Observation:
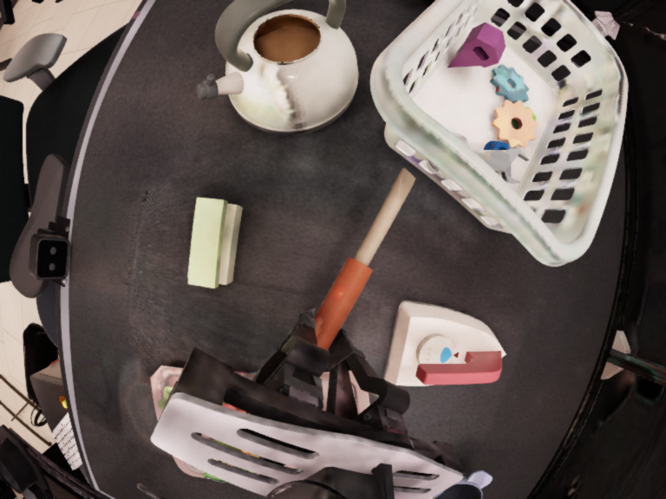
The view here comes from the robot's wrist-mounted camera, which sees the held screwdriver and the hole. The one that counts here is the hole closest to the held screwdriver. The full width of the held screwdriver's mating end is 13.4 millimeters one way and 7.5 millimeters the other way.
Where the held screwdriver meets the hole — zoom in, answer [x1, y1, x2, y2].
[280, 0, 560, 280]
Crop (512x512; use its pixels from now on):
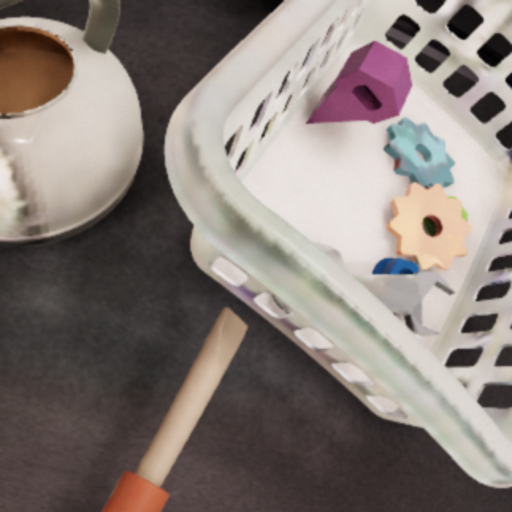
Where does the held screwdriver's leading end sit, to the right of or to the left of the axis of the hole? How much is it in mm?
left, 4 mm
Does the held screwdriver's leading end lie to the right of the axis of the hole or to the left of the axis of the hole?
left
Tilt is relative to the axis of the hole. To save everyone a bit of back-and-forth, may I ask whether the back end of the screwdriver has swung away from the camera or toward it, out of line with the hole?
Toward
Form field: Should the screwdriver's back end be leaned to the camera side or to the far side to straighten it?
The back end should be leaned 5° to the far side.
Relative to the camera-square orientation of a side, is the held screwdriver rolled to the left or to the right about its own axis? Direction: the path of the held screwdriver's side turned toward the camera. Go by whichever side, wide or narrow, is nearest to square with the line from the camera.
right
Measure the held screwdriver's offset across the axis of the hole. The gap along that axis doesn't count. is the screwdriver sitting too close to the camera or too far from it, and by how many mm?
too far from the camera, 4 mm
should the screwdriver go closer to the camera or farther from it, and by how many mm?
closer to the camera, 4 mm
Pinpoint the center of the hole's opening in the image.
[366, 97]
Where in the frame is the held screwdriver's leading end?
[236, 316]
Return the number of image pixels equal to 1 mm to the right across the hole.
2.0
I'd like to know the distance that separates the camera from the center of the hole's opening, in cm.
30.5 cm
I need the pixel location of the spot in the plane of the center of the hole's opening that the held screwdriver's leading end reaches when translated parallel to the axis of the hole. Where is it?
[357, 98]
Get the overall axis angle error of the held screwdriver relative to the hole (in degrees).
5°
